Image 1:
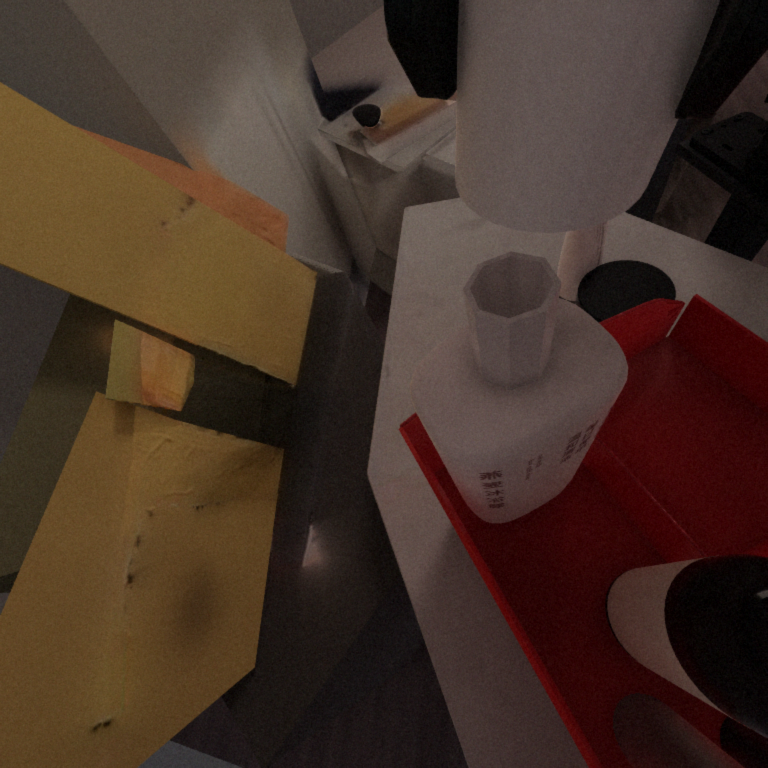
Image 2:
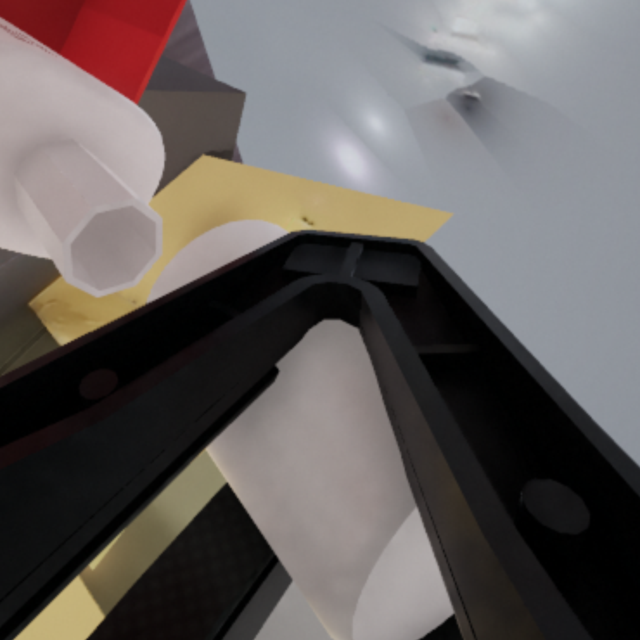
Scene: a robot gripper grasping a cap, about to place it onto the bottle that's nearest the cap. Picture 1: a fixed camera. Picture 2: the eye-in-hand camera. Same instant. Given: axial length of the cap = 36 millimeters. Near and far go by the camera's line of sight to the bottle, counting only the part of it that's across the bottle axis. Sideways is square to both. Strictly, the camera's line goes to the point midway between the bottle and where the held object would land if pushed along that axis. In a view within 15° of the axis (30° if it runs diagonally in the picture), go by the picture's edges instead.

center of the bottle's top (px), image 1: (509, 286)
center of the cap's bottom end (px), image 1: (546, 170)
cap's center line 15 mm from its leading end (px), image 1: (576, 37)
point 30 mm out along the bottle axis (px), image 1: (509, 156)
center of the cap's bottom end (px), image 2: (230, 308)
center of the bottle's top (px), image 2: (116, 249)
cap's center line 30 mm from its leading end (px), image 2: (404, 481)
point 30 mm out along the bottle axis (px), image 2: (202, 353)
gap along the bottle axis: 30.8 mm
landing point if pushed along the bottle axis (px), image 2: (133, 211)
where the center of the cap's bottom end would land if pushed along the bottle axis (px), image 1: (535, 306)
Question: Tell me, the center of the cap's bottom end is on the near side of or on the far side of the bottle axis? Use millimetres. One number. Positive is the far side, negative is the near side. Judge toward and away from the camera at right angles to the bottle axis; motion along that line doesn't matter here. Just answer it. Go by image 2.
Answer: -4.0
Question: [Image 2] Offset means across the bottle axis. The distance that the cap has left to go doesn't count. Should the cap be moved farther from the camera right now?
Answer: Yes
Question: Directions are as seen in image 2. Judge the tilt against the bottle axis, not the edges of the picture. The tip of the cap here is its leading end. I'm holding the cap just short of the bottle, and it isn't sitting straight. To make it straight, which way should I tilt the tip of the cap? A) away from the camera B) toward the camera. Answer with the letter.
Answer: B
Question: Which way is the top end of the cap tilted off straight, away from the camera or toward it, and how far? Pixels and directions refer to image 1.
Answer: Away from the camera, 2 degrees
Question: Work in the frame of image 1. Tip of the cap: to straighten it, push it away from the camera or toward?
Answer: Away
